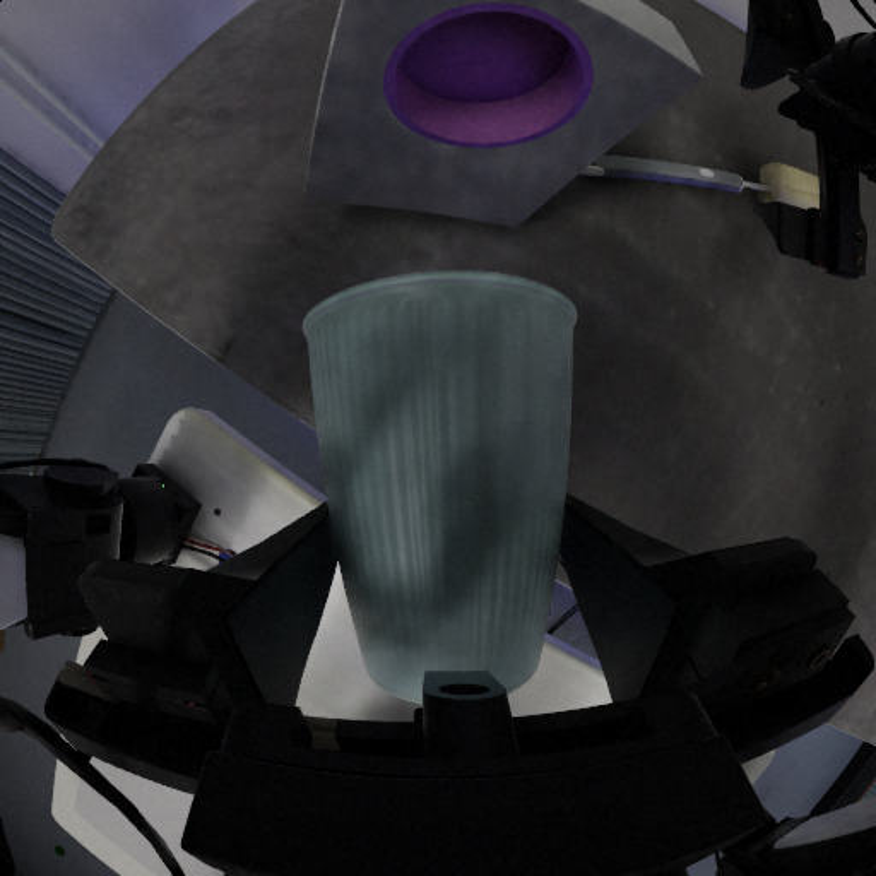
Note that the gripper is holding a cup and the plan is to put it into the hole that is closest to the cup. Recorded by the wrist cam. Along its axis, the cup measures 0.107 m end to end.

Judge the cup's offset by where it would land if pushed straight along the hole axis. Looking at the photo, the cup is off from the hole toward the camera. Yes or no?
Yes
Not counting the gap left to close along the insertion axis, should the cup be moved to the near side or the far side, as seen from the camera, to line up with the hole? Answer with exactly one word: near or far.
far
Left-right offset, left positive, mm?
25.9 mm
